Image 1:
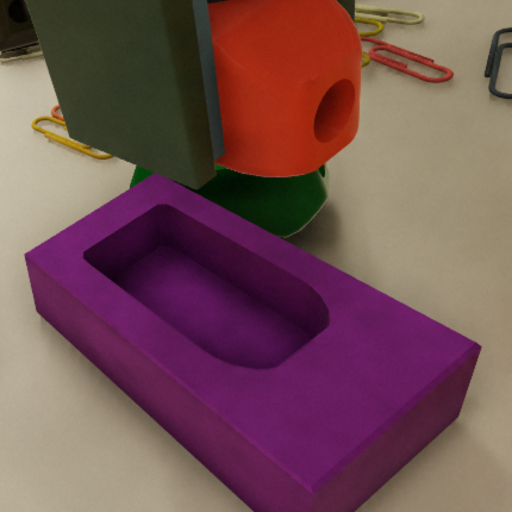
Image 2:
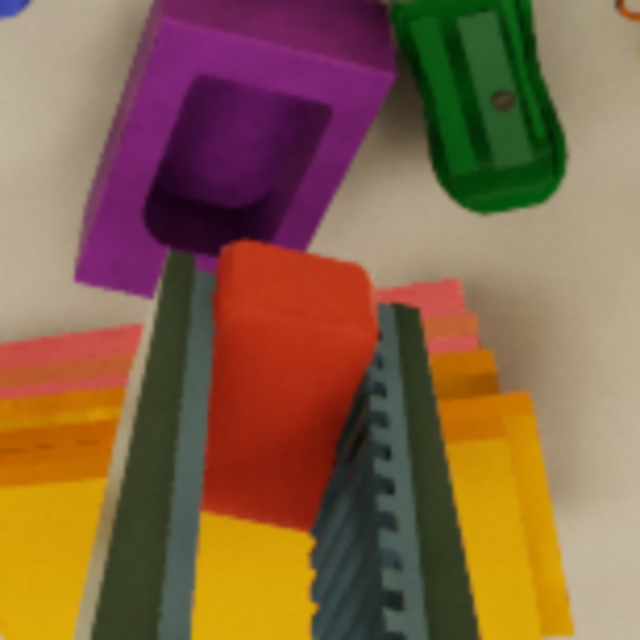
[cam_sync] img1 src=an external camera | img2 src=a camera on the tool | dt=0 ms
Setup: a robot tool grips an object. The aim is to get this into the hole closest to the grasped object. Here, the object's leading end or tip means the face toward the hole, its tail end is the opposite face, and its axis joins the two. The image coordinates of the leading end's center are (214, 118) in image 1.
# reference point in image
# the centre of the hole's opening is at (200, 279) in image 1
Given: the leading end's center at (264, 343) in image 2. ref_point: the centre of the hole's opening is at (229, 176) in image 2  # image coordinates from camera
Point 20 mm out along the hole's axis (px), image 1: (198, 185)
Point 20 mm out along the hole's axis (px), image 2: (226, 284)
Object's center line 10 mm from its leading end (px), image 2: (263, 410)
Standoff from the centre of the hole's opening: 29 mm
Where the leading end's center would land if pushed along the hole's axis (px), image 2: (262, 177)
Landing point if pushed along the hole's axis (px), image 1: (214, 260)

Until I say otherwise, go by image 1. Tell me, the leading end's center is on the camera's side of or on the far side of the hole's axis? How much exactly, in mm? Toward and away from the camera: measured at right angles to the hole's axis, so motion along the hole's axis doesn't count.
4 mm to the far side

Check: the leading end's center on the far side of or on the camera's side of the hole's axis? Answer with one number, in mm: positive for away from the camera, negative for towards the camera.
4

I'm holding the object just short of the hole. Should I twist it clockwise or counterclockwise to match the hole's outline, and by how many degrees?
Clockwise, 3 degrees.

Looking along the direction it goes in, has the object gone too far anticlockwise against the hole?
Yes

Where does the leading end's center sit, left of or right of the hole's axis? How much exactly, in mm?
2 mm right
